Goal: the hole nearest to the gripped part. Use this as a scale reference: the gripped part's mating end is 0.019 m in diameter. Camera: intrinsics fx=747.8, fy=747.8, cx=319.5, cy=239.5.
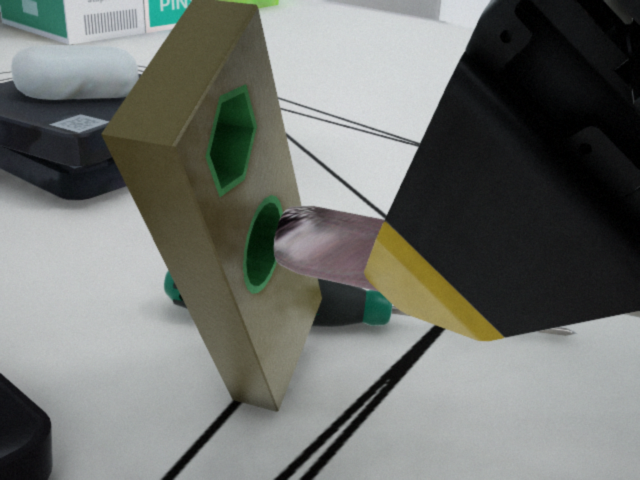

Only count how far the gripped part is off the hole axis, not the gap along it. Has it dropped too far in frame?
No
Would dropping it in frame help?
Yes
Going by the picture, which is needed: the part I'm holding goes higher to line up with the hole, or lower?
lower
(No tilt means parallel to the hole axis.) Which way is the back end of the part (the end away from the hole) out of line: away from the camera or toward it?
Away from the camera
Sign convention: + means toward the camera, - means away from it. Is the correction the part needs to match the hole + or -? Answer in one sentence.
The correction is -.
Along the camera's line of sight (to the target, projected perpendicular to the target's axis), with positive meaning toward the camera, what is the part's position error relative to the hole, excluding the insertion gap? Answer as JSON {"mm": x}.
{"mm": 4}
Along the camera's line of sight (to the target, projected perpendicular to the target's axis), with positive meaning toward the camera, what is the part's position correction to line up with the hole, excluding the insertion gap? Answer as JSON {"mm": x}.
{"mm": -4}
